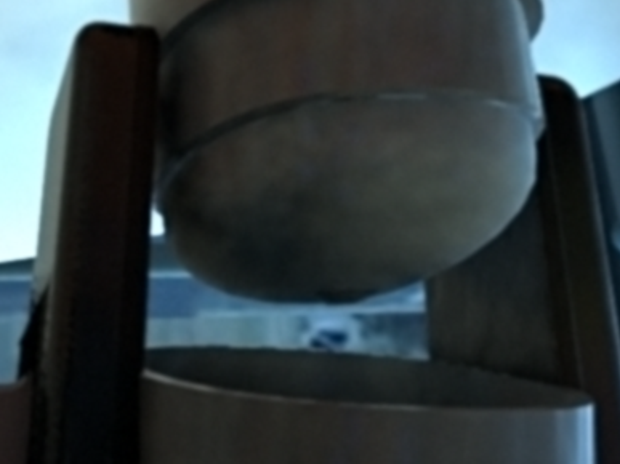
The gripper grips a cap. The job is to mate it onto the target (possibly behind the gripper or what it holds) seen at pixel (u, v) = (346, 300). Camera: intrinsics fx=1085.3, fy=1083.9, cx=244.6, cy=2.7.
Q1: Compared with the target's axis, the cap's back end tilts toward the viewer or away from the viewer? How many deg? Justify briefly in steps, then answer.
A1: If it were straight, the cap would be seen about 84° from end-on
It's seen about 95° from end-on
Its back end leans 95 - 84 = 11° away from the viewer, so its leading end points toward the viewer
Final answer: away, 11°
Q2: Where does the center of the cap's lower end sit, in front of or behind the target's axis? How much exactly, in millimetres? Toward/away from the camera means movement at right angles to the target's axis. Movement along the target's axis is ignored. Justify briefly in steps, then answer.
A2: Leading end at [328, 370], target at [346, 300]
Gap along the axis ≈ 5.4 mm
Pushed straight on, it lands at [321, 297]
Its miss has a component of 5.1 px toward the viewer
Scale that way ≈ 2.12 px/mm
Offset = 5.1 / 2.12 = 2.4 mm
Final answer: in front, 2.4 mm
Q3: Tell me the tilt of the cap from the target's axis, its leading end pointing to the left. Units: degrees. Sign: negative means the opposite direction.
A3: -8
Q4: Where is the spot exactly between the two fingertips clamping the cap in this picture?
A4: [305, 85]
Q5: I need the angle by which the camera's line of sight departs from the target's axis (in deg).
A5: 81°
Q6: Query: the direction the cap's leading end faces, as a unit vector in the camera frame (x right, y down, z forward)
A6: [0.05, -0.97, 0.24]
